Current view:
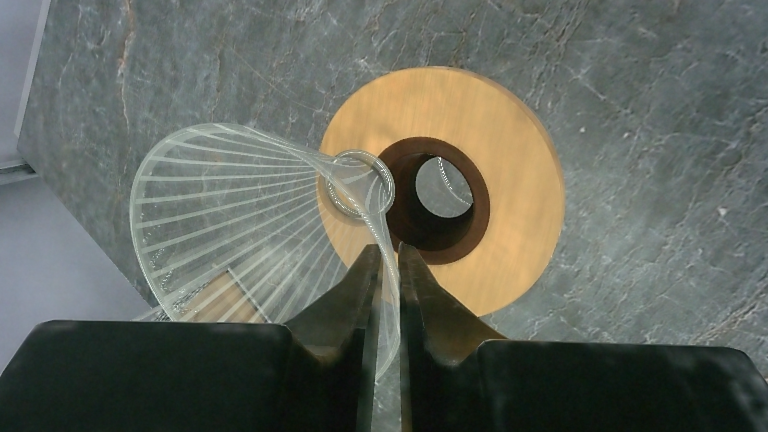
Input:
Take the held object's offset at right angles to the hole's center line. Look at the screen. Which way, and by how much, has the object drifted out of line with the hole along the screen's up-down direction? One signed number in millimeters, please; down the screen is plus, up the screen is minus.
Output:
-10.3 mm

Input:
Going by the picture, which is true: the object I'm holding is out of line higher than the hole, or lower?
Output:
higher

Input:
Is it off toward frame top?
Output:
Yes

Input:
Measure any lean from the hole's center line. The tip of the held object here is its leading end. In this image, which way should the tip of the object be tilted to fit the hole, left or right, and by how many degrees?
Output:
Right, 5 degrees

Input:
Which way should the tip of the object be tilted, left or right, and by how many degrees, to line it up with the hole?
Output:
Right, 5 degrees

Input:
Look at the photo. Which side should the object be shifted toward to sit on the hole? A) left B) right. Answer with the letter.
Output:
B

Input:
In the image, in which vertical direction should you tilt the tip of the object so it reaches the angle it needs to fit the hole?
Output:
Down
